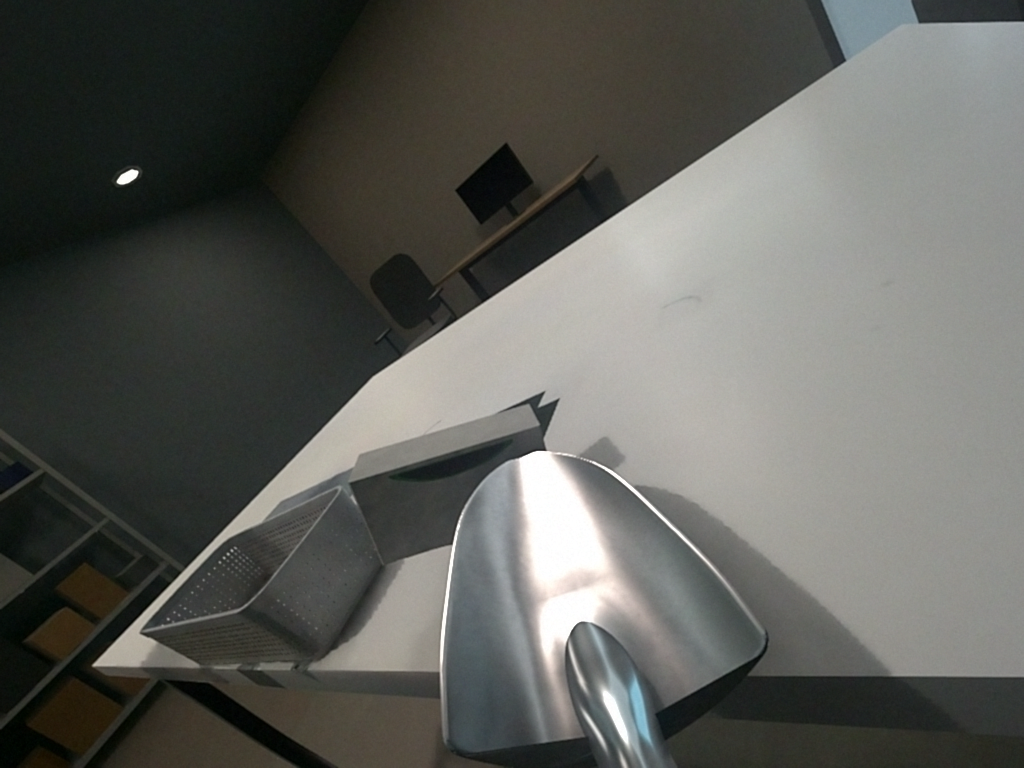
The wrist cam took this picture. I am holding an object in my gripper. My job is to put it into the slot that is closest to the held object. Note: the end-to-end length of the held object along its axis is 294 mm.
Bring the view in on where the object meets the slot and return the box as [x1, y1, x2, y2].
[300, 288, 780, 768]
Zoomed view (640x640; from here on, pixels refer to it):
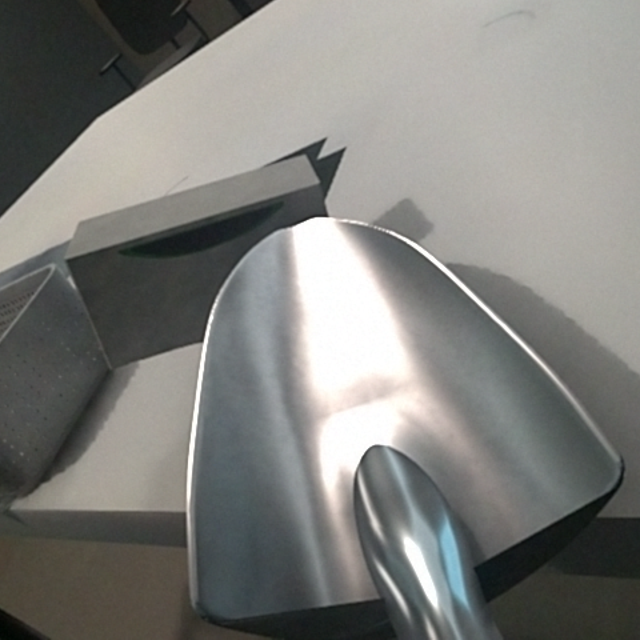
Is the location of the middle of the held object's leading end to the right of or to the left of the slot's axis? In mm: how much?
right, 33.5 mm
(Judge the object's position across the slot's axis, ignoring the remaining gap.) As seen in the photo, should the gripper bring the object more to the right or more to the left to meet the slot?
It should bring it more to the left.
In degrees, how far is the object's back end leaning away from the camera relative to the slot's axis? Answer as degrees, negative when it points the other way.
2
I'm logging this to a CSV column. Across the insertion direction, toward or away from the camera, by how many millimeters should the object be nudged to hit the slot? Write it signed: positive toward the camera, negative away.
-4.3
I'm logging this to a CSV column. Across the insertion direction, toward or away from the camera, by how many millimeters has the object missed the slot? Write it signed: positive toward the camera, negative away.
4.3
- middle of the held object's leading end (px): x=295, y=225
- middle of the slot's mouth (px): x=205, y=237
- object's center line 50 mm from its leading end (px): x=325, y=304
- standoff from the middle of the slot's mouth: 13.6 mm
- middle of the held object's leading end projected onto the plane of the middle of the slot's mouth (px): x=290, y=209
